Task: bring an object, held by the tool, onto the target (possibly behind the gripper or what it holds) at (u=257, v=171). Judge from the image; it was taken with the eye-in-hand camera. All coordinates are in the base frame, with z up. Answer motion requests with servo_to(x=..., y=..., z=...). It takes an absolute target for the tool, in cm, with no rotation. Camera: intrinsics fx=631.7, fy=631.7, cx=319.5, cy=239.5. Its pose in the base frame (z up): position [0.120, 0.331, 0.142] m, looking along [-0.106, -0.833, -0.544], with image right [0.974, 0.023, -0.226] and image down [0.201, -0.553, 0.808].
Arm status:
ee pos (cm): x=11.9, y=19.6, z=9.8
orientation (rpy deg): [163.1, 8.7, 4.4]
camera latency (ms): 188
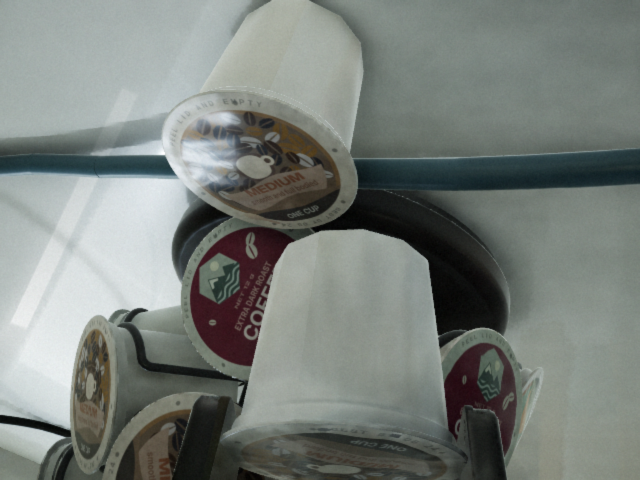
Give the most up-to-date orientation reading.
[163.1, 8.7, 4.4]
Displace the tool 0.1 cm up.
servo_to(x=11.9, y=19.6, z=9.9)
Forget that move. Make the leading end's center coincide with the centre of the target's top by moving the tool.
servo_to(x=9.1, y=20.4, z=8.1)
